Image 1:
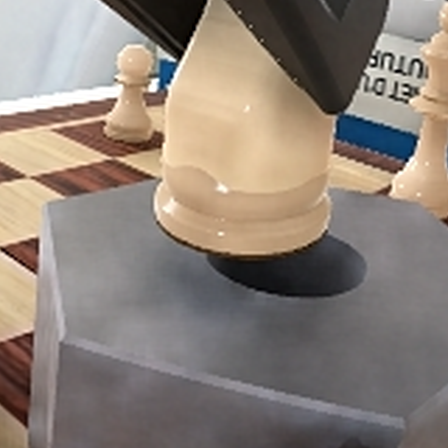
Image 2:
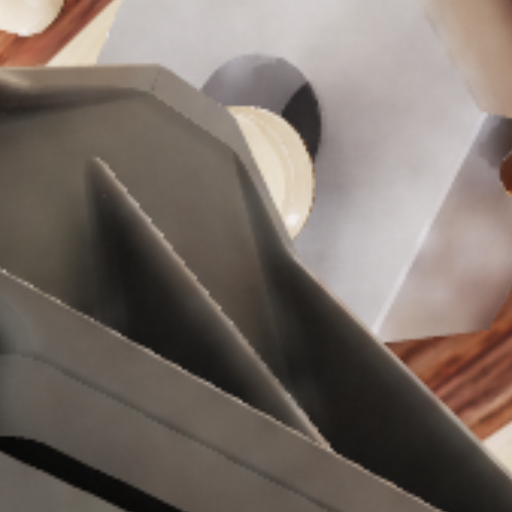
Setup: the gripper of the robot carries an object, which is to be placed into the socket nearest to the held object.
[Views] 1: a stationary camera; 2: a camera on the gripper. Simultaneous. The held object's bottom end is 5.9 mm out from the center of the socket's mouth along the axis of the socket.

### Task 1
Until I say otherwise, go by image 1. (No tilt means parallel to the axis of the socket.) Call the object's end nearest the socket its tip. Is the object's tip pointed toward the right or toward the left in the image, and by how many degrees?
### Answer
Toward the right, 3°
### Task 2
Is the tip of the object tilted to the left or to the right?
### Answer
The tip is tilted to the right.
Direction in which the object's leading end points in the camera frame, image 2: [0.48, -0.08, 0.87]
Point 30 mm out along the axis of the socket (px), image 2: (108, 109)
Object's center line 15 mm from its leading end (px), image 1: (252, 76)
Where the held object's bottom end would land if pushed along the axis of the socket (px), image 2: (272, 184)
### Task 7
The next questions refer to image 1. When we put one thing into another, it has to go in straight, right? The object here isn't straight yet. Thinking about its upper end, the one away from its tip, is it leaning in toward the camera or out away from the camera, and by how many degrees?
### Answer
In toward the camera, 3 degrees.
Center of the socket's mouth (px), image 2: (253, 129)
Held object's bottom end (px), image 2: (247, 183)
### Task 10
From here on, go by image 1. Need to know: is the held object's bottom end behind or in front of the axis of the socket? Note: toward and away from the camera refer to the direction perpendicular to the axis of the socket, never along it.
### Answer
In front
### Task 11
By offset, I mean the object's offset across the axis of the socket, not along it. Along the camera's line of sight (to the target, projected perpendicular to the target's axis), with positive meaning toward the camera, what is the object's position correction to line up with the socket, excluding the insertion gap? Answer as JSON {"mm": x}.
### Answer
{"mm": -5}
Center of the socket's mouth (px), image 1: (285, 256)
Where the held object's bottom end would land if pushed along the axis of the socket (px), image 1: (233, 268)
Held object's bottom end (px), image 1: (241, 217)
